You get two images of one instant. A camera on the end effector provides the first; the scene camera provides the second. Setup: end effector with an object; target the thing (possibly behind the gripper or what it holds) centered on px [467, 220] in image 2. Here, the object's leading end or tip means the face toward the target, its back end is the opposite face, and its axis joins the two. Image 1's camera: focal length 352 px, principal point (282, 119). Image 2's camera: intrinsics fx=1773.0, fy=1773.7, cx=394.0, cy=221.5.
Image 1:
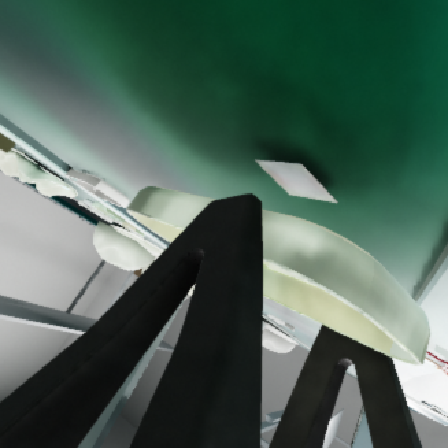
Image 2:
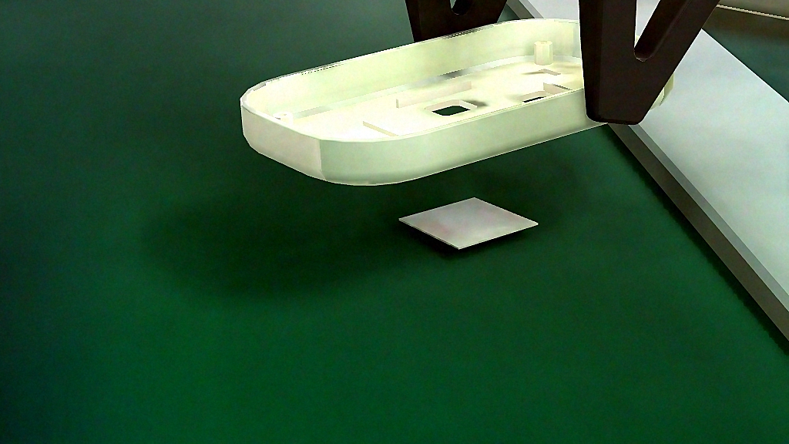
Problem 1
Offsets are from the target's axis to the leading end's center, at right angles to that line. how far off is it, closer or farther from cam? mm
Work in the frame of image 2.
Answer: farther, 3 mm

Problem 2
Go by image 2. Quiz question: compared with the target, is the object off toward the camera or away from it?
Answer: Away from it

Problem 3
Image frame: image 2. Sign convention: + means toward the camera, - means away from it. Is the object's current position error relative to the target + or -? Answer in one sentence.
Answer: The error is -.
